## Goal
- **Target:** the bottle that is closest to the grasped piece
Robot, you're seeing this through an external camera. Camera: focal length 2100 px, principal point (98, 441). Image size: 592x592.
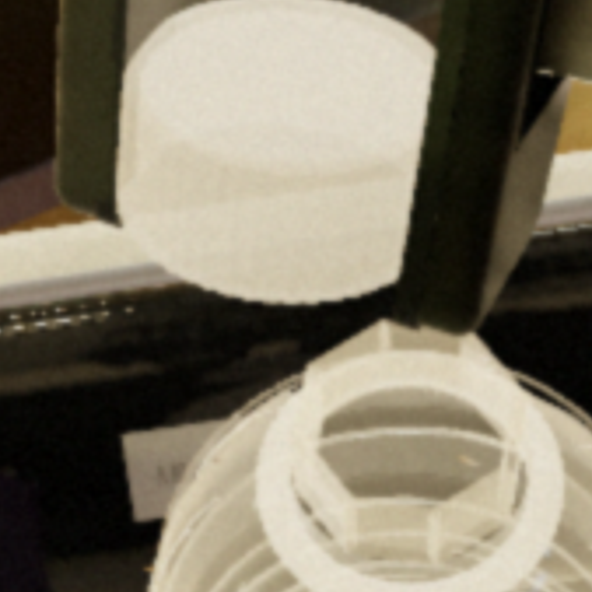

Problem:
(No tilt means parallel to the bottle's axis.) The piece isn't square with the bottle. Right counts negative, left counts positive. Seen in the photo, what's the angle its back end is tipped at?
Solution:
-8°

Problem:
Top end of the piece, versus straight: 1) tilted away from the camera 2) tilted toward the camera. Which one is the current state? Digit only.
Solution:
1

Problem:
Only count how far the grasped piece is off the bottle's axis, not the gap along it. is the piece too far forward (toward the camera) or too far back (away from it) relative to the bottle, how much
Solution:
too far back, 5.0 mm

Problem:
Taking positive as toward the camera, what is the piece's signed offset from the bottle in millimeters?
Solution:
-5.0 mm

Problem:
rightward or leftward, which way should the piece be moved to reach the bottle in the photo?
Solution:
rightward
